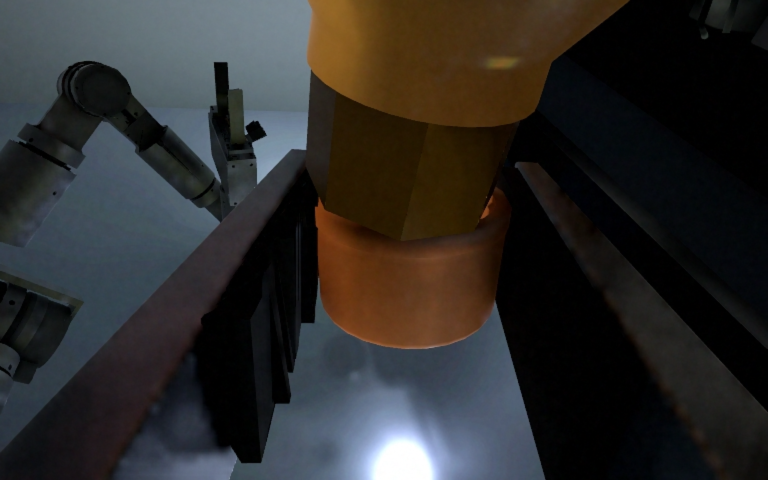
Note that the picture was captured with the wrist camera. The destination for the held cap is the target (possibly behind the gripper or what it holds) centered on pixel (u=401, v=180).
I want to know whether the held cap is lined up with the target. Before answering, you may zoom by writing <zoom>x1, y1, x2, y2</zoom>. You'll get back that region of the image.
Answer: <zoom>220, 0, 600, 380</zoom>
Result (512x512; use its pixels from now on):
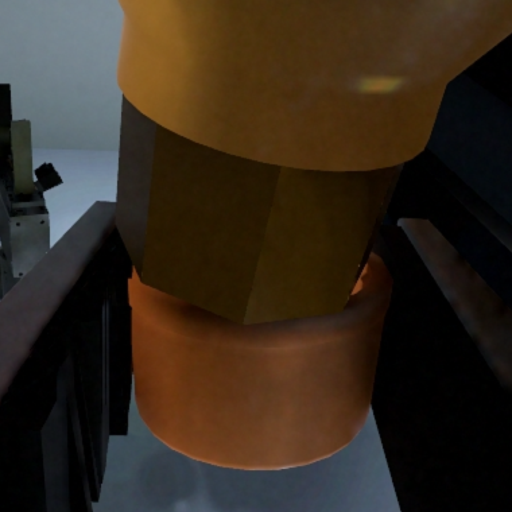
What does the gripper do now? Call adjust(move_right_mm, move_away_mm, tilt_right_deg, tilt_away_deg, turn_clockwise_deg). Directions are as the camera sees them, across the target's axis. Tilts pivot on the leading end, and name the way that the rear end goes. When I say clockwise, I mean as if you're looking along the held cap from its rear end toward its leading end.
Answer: adjust(-1.9, -7.4, -11, 14, 0)
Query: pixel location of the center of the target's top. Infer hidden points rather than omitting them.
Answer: (244, 243)
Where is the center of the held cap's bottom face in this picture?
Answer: (257, 263)
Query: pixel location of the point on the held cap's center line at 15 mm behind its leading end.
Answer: (252, 374)
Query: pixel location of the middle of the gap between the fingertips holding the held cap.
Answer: (255, 283)
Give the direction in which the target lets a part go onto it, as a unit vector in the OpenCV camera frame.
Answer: [0.16, -0.75, -0.64]
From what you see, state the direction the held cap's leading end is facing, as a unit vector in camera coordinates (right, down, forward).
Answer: [0.02, -0.91, -0.42]
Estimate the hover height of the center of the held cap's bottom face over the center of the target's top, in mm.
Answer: 7.0 mm
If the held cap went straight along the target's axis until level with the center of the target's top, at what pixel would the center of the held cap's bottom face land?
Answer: (270, 211)
